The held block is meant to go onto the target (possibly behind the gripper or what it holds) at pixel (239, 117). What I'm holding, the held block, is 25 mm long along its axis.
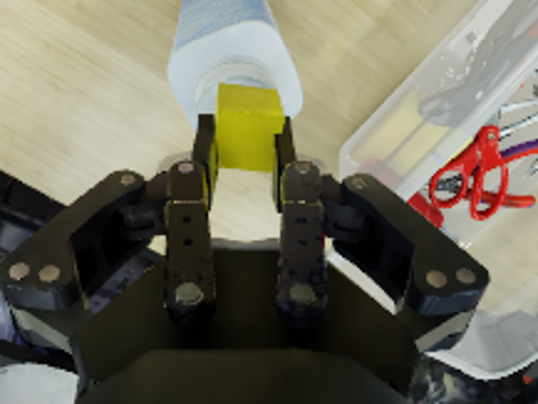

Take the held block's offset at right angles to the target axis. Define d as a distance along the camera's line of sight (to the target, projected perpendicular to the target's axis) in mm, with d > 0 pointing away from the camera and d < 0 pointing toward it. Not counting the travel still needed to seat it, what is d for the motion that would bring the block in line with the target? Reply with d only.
3.7

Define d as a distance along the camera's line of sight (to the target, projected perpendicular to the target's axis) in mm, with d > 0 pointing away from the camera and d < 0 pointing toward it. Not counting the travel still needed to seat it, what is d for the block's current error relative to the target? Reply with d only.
-3.7

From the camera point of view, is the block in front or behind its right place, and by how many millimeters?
In front, 3.7 mm

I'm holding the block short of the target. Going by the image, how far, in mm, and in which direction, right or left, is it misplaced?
2.0 mm, right

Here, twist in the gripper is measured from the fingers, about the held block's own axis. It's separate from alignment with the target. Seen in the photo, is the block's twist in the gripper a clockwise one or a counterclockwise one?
It's a clockwise twist.

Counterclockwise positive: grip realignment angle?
+8°

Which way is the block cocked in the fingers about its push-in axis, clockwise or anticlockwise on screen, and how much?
clockwise, 8°
